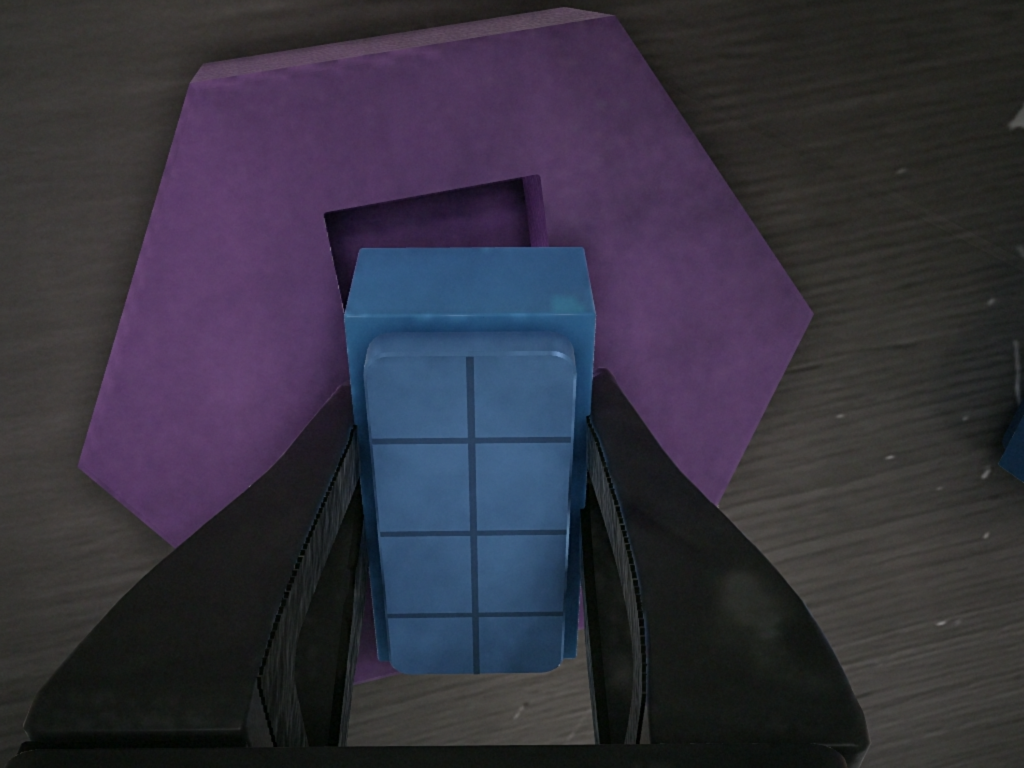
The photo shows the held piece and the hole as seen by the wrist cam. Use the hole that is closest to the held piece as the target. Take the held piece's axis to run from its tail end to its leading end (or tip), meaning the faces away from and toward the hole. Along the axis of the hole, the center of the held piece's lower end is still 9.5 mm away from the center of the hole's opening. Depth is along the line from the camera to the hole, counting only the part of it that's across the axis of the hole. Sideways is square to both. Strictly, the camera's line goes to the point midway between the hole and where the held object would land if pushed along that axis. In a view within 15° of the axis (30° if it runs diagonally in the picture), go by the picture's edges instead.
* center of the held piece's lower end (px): (475, 429)
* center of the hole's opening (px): (465, 387)
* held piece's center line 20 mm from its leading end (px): (474, 512)
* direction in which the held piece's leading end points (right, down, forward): [-0.02, -0.55, 0.83]
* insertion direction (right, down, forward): [-0.21, -0.38, 0.90]
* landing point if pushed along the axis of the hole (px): (465, 405)
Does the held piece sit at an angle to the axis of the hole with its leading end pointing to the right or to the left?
right
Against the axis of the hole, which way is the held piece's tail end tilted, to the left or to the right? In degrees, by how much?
left, 13.8°
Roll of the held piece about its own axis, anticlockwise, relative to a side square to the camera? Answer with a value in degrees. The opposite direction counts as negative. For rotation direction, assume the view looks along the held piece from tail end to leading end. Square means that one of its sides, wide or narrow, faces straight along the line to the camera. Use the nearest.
1.5
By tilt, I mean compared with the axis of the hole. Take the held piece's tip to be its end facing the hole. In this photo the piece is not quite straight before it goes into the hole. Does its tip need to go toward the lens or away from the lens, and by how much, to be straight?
Away from the lens, 6.9°
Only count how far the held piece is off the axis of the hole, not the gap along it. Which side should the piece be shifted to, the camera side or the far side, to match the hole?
The camera side, 3.0 mm.
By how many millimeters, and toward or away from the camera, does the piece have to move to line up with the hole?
3.0 mm toward the camera.
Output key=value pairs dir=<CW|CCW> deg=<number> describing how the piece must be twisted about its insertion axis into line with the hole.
dir=CCW deg=6.6
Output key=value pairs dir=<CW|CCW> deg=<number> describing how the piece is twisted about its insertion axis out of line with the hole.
dir=CW deg=6.6
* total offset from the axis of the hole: 3.2 mm
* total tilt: 15.4°
